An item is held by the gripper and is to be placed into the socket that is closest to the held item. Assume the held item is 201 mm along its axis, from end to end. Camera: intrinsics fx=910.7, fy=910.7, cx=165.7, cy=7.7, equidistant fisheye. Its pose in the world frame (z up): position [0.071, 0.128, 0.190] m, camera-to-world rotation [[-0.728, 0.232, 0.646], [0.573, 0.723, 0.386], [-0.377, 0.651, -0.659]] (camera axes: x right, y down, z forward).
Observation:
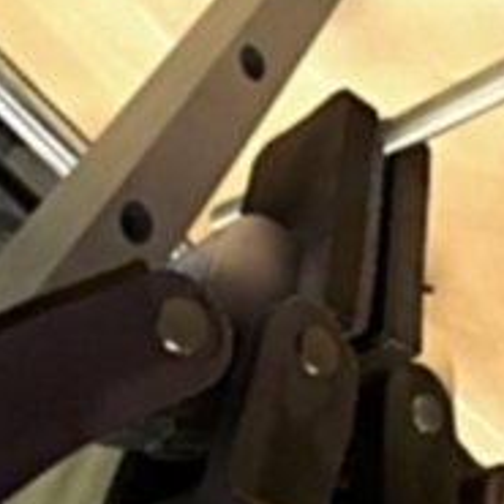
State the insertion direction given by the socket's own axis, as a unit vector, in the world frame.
[1.00, 0.08, 0.00]

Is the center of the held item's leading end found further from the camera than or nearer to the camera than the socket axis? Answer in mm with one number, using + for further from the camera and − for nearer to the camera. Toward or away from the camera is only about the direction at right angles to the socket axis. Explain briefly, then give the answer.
Leading end at (218, 219), socket at (136, 222)
Gap along the axis ≈ 22.3 mm
Pushed straight in, it lands at (131, 234)
Its miss has a component of 7.0 px nearer to the camera
Scale that way ≈ 4.06 px/mm
Offset = 7.0 / 4.06 = 1.7 mm
So: -1.7

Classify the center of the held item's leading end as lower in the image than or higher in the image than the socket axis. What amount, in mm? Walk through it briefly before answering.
Leading end at (218, 219), socket at (136, 222)
Gap along the axis ≈ 22.3 mm
Pushed straight in, it lands at (131, 234)
Its miss has a component of 11.1 px toward the bottom of the picture
Scale that way ≈ 5.38 px/mm
Offset = 11.1 / 5.38 = 2.1 mm
So: 2.1 mm lower

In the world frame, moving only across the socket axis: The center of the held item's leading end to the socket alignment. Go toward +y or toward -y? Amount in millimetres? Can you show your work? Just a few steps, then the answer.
Move toward the bottom of the picture ≈ -2.1 mm, along [-0.06, 0.71, 0.71]
Move further from the camera ≈ 1.7 mm, along [-0.06, 0.70, -0.71]
y: -2.1 × 0.71 + 1.7 × 0.7 = -0.3 mm
So: 0.3 mm -y

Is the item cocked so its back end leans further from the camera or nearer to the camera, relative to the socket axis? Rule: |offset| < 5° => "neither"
Nearer

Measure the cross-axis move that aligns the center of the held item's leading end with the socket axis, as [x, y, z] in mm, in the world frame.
[0.0, -0.2, -2.7]

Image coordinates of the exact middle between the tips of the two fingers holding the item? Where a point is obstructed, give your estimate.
(347, 138)

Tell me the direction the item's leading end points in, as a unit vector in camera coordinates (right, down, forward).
[-0.54, 0.46, 0.70]

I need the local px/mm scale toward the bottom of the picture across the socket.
5.4

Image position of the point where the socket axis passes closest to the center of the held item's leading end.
(223, 206)

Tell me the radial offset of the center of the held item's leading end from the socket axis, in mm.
2.7
